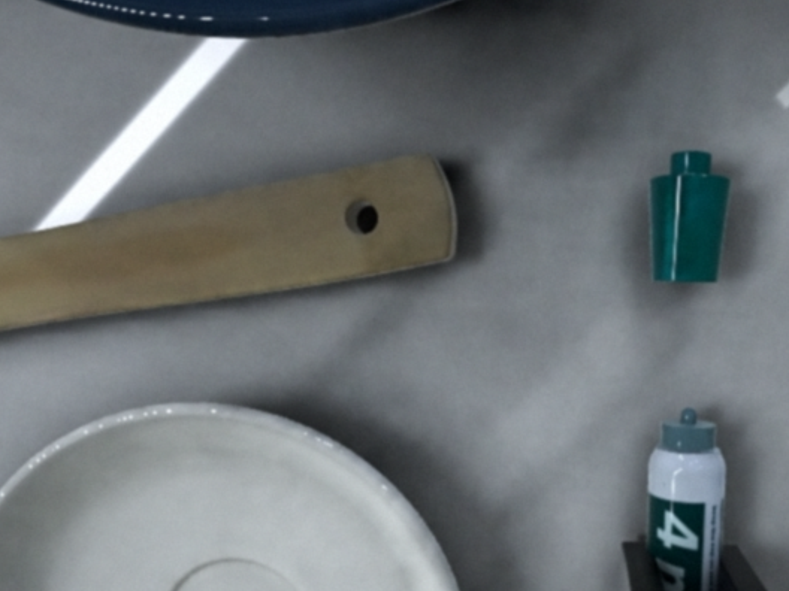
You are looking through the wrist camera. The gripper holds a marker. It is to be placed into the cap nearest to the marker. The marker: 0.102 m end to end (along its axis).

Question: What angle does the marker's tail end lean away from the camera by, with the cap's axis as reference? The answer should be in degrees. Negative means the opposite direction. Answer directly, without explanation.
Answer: -3

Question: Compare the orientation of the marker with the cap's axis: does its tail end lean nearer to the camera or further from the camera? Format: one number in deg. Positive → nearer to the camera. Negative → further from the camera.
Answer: 3

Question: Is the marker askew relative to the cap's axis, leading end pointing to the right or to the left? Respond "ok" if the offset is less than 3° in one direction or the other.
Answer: ok

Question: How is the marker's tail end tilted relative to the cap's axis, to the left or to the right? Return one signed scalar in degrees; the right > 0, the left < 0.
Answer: 1
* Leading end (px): (689, 407)
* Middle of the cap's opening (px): (684, 281)
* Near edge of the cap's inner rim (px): (684, 281)
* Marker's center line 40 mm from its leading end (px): (682, 575)
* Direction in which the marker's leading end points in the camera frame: [0.02, -1.00, -0.08]
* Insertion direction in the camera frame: [0.03, -0.99, -0.13]
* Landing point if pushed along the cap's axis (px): (695, 282)
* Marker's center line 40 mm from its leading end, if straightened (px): (680, 572)
